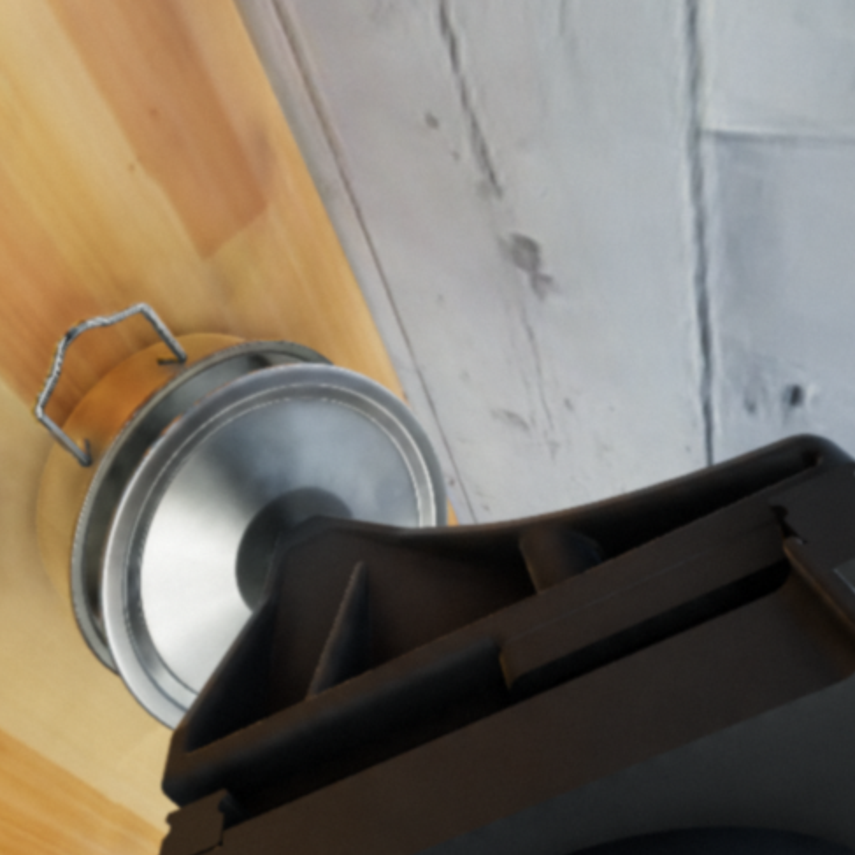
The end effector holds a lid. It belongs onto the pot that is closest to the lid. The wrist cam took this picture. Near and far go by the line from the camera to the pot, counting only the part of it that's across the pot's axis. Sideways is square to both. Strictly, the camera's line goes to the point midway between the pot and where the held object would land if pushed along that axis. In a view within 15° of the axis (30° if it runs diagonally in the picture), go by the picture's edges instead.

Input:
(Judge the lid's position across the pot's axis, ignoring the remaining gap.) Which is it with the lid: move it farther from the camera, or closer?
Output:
Move it closer to the camera, 4.2 mm.

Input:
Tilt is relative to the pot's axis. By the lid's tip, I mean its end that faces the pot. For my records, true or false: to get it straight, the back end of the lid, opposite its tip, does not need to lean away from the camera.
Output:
False

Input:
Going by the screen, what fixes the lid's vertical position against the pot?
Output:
Bring it higher

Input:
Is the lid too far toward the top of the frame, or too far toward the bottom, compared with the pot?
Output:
Too far toward the bottom
